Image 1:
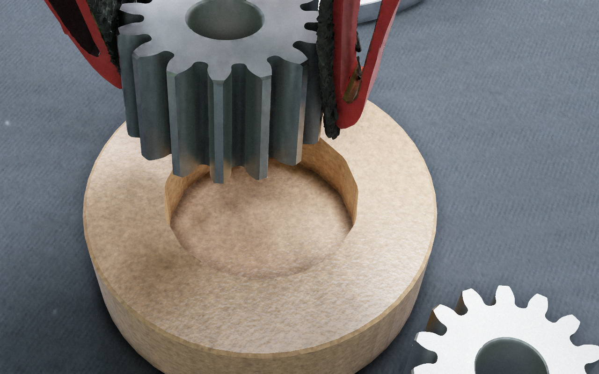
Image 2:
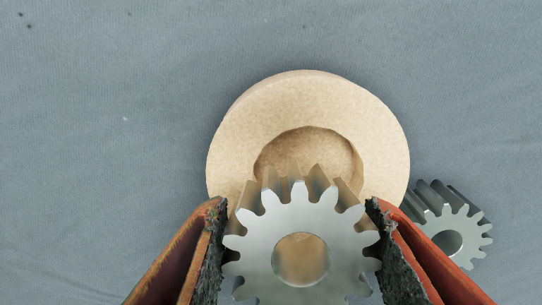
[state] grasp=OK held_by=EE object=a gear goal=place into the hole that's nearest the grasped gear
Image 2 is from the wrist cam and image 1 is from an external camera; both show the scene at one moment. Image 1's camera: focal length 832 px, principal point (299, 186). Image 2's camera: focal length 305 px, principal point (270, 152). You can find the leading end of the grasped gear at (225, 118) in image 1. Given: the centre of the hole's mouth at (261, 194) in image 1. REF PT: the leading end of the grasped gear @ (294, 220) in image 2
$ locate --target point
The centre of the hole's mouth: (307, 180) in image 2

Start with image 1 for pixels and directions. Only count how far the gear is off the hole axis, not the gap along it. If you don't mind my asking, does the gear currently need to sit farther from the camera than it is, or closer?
closer

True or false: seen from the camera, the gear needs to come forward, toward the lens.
True

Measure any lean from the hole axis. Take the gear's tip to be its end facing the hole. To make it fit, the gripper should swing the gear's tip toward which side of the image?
Right

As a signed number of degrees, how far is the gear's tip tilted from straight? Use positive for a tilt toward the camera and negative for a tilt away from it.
+10°

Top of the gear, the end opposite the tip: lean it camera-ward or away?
Camera-ward
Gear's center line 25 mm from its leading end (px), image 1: (225, 18)
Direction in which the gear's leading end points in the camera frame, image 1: [-0.06, 0.73, 0.69]
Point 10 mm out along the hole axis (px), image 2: (310, 191)
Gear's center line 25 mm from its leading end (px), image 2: (301, 259)
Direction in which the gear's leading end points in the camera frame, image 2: [0.01, -0.19, 0.98]
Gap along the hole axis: 27.5 mm
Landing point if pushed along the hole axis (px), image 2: (289, 183)
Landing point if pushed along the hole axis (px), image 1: (229, 193)
